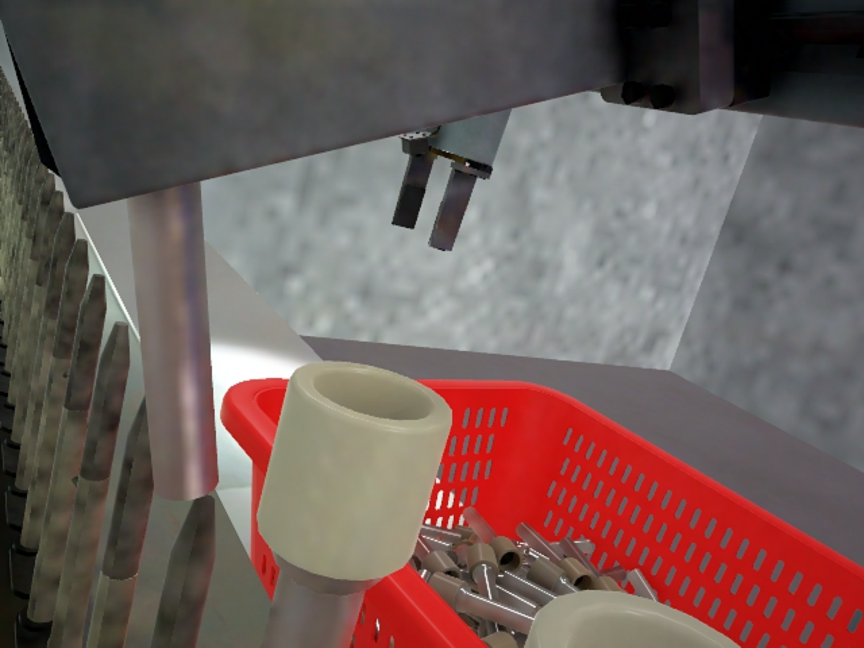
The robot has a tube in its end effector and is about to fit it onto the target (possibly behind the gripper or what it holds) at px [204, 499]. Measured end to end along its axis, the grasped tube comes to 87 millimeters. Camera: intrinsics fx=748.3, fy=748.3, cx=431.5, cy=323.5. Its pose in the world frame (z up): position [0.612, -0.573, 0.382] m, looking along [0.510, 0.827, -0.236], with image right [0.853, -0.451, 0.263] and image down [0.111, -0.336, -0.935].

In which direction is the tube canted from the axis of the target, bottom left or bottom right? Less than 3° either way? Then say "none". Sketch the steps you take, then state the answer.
Bottom at [186, 483]
50 mm back along its center line: [166, 233]
If it were straight, that would be at [238, 237]
The difference has a component of 69.8 px left
At about 5.96 px/mm, that's 69.8 / 5.96 = 11.7 mm
Its upper end leans asin(11.7 / 50) = 14° that way, so its bottom points right
Final answer: right

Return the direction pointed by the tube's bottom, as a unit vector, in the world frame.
[0.24, -0.01, -0.97]

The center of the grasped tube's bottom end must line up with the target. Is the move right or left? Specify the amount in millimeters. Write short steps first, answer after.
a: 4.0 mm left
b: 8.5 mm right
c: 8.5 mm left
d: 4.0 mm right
Bottom at [186, 483], target at [204, 499]
Gap along the axis ≈ 2.8 mm
Pushed straight on, it lands at [184, 496]
Its miss has a component of 21.2 px left
Scale that way ≈ 5.26 px/mm
Offset = 21.2 / 5.26 = 4.0 mm
Final answer: d

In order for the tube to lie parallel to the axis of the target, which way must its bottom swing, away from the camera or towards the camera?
towards

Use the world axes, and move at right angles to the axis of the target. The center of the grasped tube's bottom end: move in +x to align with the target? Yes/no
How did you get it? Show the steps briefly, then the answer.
Move right ≈ 4.0 mm, along [0.96, -0.28, 0.00]
Move away from the camera ≈ -0.2 mm, along [0.28, 0.96, 0.00]
x: 4.0 × 0.96 + -0.2 × 0.28 = 3.8 mm
Final answer: yes

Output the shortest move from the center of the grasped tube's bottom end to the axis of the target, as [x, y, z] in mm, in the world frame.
[3.8, -1.3, 0.0]
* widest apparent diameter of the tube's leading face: 65 px
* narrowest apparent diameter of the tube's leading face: 32 px
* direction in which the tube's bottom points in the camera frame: [-0.04, 0.94, 0.34]
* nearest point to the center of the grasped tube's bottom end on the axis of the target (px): [207, 487]
